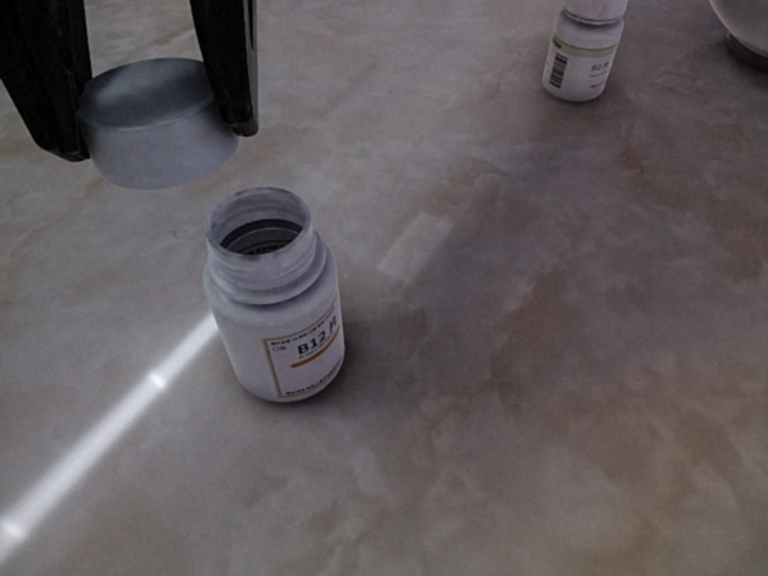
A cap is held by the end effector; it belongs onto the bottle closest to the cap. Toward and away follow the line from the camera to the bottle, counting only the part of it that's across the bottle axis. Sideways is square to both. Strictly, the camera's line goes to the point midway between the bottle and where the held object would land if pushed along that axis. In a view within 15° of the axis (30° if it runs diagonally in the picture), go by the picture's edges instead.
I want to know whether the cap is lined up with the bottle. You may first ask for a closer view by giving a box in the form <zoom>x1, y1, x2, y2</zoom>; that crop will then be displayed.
<zoom>0, 0, 420, 420</zoom>
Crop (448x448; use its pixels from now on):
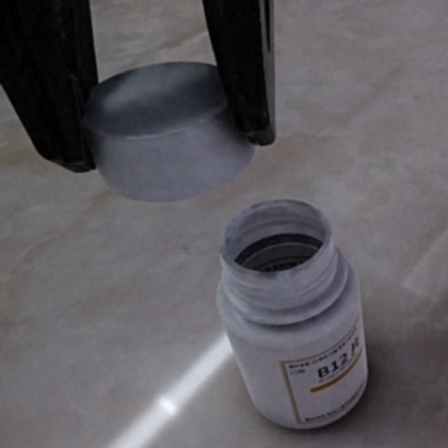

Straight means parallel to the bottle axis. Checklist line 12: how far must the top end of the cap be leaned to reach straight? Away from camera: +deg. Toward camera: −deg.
-4°

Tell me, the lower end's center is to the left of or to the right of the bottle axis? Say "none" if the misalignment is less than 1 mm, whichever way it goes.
Left

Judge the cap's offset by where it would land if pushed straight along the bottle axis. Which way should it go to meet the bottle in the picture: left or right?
Right
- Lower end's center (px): [180, 158]
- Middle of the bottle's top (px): [275, 234]
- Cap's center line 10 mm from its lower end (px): [163, 109]
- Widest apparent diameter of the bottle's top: 113 px
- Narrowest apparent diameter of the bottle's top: 75 px
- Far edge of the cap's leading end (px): [172, 123]
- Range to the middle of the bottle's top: 13.6 cm
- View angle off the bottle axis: 48°
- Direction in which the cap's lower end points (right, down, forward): [0.03, 0.69, 0.72]
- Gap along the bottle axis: 20.7 mm
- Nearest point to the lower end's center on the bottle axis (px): [256, 155]
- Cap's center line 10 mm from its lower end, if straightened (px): [163, 111]
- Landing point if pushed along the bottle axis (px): [208, 237]
